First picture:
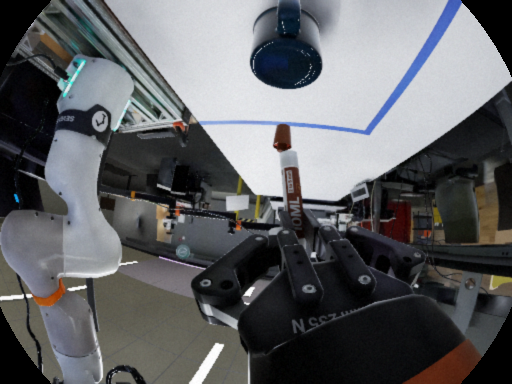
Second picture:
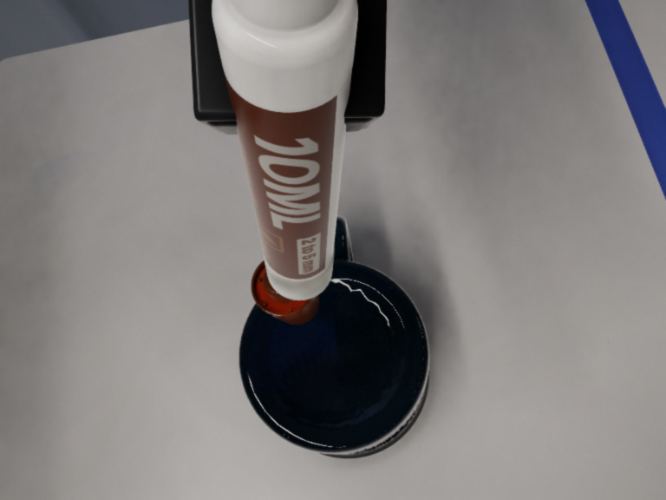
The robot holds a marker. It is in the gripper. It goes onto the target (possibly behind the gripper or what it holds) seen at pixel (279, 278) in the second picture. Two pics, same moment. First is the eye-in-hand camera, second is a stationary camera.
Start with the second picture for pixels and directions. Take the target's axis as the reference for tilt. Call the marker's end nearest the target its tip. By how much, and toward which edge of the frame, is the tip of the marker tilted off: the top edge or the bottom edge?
2.8° toward the bottom edge

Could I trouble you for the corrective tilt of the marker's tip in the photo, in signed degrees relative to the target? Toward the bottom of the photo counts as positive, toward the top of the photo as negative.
-2.8°

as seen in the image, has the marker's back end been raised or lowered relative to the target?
it's been raised.

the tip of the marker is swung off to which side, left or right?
left

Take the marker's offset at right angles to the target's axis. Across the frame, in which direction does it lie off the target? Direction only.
right

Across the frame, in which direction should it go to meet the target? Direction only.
left

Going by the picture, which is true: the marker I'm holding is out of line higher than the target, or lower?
higher

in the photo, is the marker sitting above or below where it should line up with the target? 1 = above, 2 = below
1
